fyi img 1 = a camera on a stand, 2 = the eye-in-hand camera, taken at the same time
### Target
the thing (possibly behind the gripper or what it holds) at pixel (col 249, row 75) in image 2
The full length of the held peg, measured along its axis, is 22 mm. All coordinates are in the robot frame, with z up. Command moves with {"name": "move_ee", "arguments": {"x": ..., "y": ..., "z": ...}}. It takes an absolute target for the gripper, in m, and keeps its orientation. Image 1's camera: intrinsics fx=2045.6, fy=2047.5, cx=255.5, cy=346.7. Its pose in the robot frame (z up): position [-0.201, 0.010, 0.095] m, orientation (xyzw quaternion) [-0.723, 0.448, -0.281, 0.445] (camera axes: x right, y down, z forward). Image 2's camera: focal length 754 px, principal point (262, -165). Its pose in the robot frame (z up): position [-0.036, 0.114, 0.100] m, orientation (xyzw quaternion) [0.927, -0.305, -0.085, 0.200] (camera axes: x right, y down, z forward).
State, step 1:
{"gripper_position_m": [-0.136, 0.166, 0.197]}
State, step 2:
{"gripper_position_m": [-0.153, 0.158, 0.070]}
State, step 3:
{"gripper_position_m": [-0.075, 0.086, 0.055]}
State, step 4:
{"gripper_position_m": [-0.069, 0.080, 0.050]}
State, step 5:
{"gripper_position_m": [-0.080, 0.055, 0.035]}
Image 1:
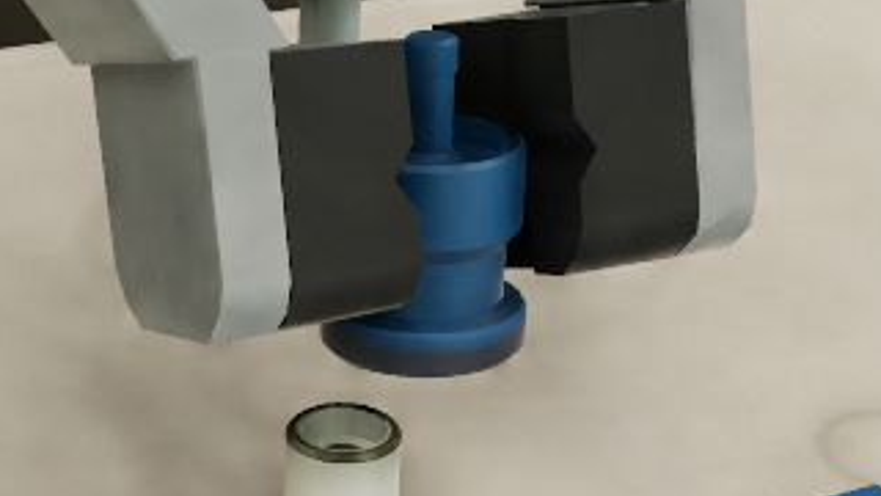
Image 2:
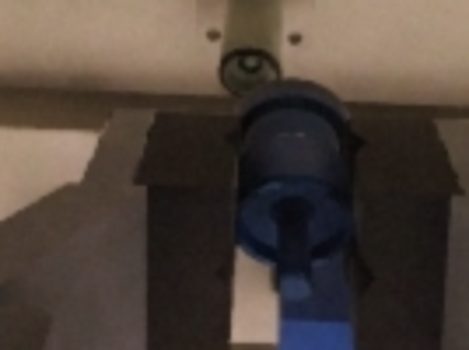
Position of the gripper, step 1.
[-0.136, 0.166, 0.197]
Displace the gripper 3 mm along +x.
{"name": "move_ee", "arguments": {"x": -0.077, "y": 0.055, "z": 0.035}}
